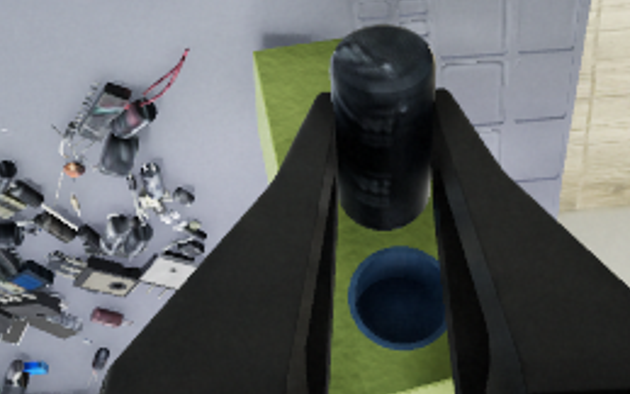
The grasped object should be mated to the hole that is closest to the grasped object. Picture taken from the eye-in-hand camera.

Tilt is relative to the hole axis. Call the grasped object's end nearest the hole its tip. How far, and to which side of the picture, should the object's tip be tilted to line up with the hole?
5° to the left
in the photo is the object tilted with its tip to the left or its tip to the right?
right
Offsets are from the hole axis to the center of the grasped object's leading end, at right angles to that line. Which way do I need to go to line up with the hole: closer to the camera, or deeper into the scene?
Closer to the camera.
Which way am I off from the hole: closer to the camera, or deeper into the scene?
Deeper into the scene.
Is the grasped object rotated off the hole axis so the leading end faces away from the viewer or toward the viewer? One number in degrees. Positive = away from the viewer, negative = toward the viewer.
-4
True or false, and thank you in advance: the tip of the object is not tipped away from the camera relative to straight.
True
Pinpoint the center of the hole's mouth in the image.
[402, 296]
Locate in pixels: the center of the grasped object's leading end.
[384, 196]
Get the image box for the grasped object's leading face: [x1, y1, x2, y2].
[339, 162, 428, 234]
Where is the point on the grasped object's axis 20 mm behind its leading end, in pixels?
[382, 132]
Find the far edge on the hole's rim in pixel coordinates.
[407, 252]
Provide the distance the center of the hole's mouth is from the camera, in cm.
18.6 cm
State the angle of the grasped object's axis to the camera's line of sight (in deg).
37°
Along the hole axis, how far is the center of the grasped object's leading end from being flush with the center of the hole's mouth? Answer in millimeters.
15.7 mm
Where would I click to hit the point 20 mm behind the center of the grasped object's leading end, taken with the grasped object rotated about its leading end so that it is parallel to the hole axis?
[390, 139]
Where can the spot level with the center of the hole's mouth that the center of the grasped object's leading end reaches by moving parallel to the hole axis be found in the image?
[379, 235]
